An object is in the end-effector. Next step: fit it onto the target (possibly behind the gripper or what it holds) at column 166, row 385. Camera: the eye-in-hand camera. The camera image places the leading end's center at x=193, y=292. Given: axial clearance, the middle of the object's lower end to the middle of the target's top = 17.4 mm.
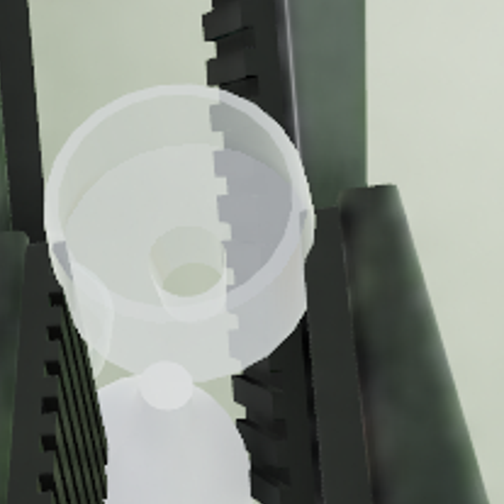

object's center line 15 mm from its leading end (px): x=177, y=210
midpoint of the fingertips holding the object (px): x=200, y=342
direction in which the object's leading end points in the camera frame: [0.08, 0.39, 0.91]
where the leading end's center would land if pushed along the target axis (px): x=174, y=387

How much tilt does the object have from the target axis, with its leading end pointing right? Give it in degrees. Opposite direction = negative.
9

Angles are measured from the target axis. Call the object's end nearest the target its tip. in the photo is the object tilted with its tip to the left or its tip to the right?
right

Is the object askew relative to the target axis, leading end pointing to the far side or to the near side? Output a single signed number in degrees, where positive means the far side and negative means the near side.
6
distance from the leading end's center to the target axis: 0.7 mm
